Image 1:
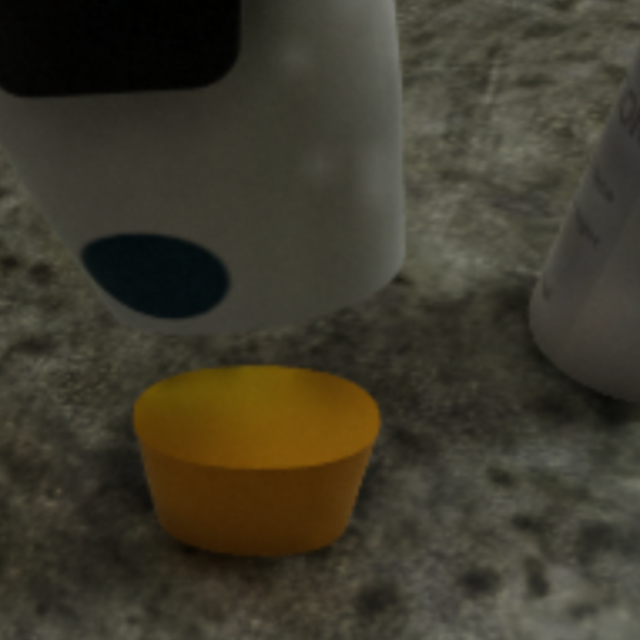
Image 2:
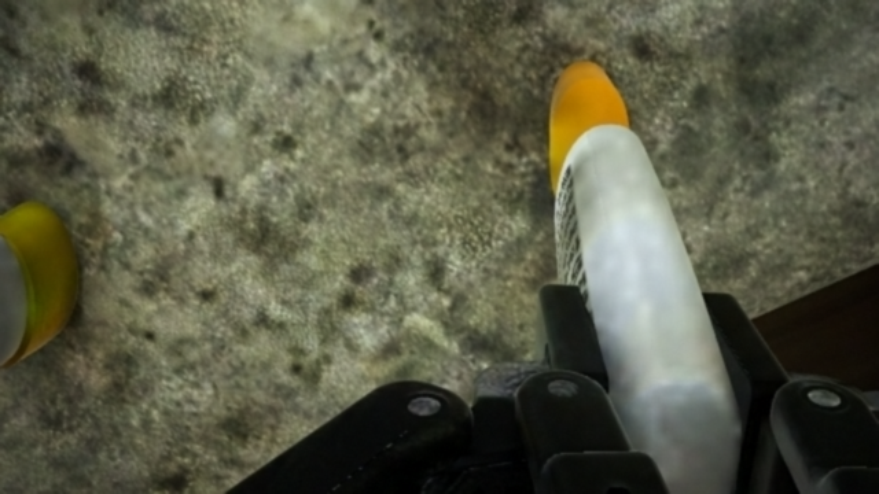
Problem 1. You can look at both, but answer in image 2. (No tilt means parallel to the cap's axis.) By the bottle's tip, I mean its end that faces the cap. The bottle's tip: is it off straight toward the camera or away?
Toward, by 13°.

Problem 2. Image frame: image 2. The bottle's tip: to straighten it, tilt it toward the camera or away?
Away, by 13°.

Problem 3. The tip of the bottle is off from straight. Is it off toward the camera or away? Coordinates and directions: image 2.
toward

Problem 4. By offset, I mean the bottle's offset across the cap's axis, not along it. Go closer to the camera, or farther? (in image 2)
Closer.
